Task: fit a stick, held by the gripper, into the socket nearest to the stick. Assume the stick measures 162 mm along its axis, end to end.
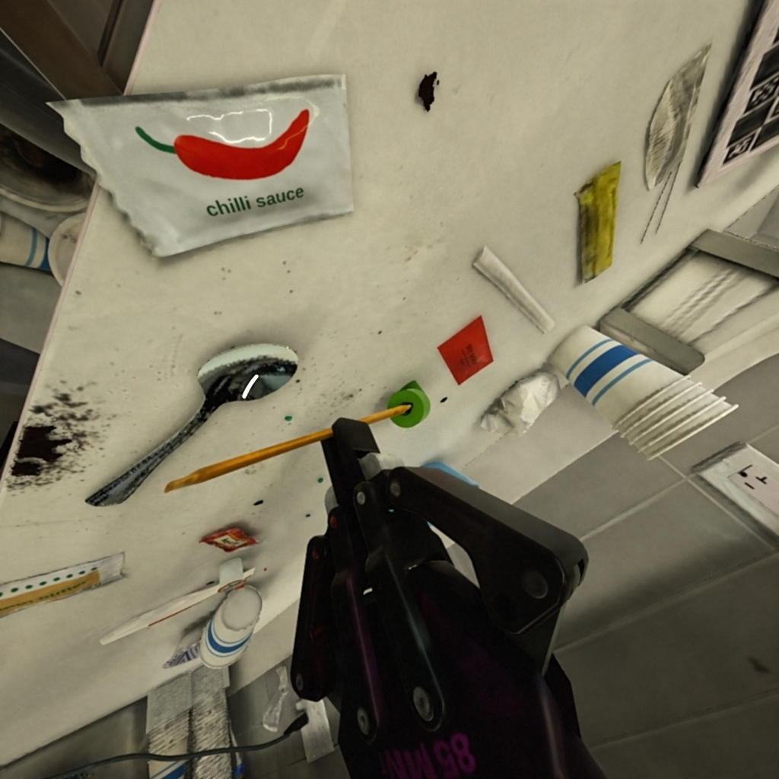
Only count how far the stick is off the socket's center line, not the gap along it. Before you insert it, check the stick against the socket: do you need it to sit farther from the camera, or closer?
Farther
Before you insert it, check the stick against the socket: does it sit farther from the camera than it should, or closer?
Closer
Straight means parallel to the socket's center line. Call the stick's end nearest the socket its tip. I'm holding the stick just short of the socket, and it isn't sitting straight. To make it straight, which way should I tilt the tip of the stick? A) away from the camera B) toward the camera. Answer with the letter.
A
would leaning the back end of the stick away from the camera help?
no
